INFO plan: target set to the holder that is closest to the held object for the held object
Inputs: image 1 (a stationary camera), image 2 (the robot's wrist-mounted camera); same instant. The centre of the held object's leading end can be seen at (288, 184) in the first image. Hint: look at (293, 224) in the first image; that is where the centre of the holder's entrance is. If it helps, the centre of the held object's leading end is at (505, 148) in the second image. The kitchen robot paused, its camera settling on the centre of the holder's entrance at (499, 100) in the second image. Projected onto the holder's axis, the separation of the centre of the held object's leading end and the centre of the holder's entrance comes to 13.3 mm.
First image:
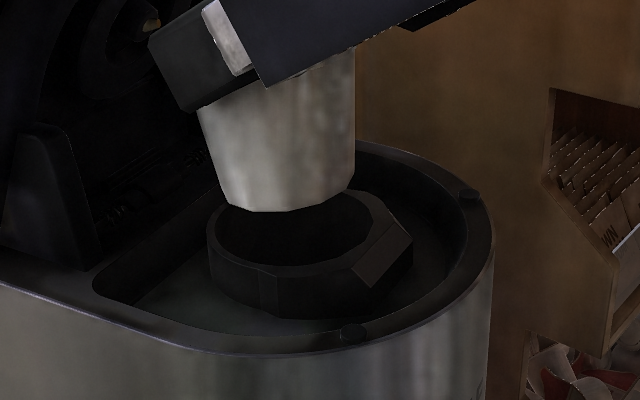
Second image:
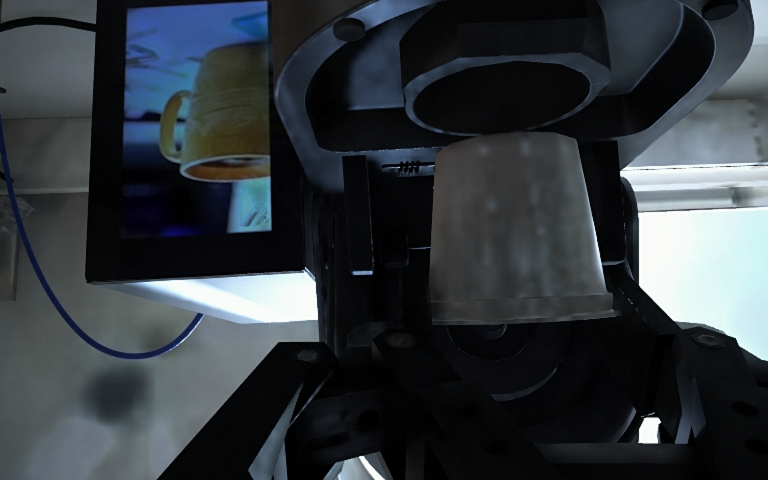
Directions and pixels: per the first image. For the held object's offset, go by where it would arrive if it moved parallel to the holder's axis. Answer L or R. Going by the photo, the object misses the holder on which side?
L
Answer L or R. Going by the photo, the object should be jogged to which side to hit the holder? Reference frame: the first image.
R
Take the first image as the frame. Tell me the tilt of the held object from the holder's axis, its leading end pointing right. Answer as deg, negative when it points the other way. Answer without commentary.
5
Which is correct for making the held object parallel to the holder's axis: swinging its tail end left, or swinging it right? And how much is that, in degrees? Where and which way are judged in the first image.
right, 5 deg
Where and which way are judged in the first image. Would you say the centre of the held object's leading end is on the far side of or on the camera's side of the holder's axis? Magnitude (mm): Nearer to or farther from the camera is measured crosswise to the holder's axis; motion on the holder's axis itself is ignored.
far side, 0.1 mm
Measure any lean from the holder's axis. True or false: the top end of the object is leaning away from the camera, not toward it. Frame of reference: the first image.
True
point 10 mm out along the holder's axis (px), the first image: (292, 194)
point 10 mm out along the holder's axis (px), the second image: (503, 136)
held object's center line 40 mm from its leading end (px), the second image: (515, 301)
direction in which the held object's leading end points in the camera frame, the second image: [-0.05, -0.99, 0.09]
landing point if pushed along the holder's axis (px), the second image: (500, 102)
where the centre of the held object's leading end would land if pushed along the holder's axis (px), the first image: (290, 224)
